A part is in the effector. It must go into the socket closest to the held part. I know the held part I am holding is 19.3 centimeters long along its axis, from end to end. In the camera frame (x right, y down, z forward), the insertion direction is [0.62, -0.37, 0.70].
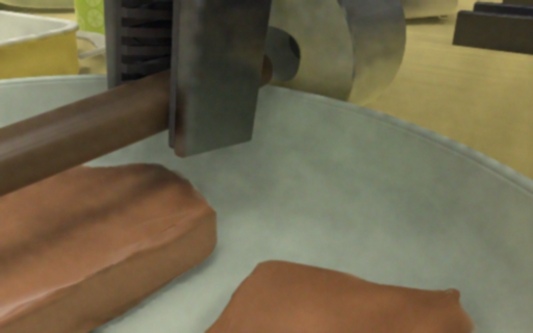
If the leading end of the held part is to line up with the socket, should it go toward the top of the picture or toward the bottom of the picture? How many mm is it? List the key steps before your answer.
Leading end at (260, 64), socket at (274, 53)
Gap along the axis ≈ 8.4 mm
Pushed straight in, it lands at (278, 58)
Its miss has a component of 5.5 px toward the bottom of the picture
Scale that way ≈ 3.46 px/mm
Offset = 5.5 / 3.46 = 1.6 mm
Answer: up, 1.6 mm

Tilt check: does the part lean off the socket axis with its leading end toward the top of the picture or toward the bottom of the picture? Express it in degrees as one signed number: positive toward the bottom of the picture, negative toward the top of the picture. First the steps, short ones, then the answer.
Leading end at (260, 64)
50 mm back along its center line: (111, 118)
If it were straight, that would be at (111, 116)
The difference has a component of 1.9 px toward the bottom of the picture
At about 4.88 px/mm, that's 1.9 / 4.88 = 0.4 mm
Its rear end leans asin(0.4 / 50) = 0° that way
Answer: 0

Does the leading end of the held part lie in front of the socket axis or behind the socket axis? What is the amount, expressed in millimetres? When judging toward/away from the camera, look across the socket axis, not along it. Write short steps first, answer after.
Leading end at (260, 64), socket at (274, 53)
Gap along the axis ≈ 8.4 mm
Pushed straight in, it lands at (278, 58)
Its miss has a component of 2.3 px toward the viewer
Scale that way ≈ 2.63 px/mm
Offset = 2.3 / 2.63 = 0.9 mm
Answer: in front, 0.9 mm

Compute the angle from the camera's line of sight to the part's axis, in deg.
42 degrees

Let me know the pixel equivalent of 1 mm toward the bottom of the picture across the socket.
3.5

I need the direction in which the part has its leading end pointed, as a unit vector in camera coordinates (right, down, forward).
[0.62, -0.38, 0.69]
